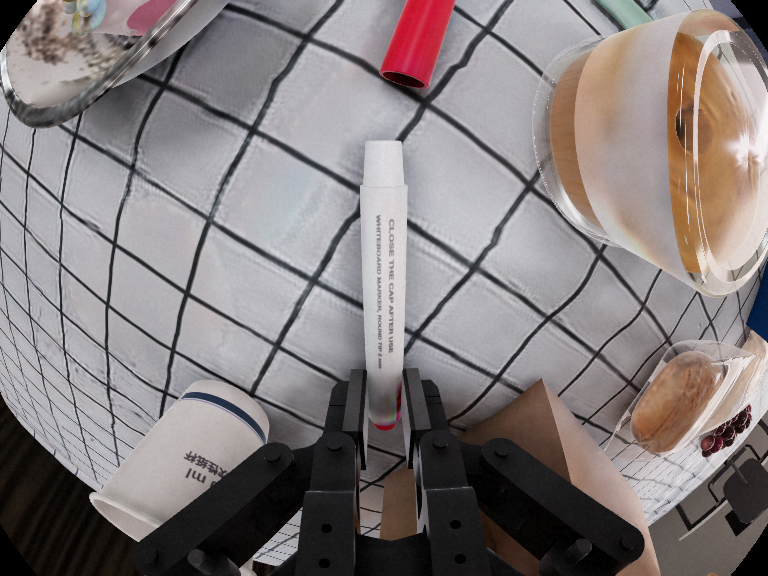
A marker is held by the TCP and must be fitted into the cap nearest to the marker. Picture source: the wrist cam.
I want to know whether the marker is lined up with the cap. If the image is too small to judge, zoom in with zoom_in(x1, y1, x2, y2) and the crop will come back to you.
zoom_in(280, 40, 540, 300)
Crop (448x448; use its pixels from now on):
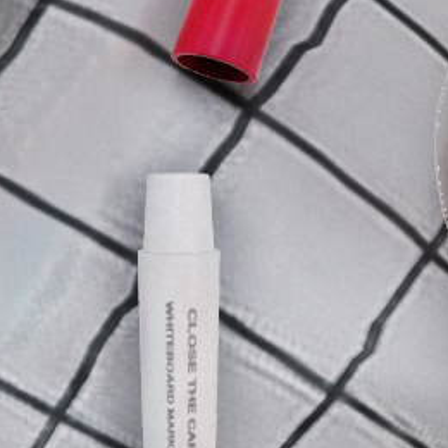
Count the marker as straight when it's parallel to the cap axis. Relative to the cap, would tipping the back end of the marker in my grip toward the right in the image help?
No
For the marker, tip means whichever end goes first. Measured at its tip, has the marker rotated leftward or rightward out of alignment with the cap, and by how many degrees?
Leftward, 17.0°
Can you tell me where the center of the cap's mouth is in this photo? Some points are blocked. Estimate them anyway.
(213, 68)
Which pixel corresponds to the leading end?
(178, 174)
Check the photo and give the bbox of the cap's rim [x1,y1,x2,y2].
[176, 55, 249, 81]
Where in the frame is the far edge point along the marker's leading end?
(177, 175)
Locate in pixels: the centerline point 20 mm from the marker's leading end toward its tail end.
(178, 281)
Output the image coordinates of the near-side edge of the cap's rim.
(216, 59)
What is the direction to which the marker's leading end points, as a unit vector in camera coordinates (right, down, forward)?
[0.00, -0.91, -0.41]
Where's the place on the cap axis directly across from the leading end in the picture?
(179, 174)
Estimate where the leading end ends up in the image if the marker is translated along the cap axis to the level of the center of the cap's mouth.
(212, 68)
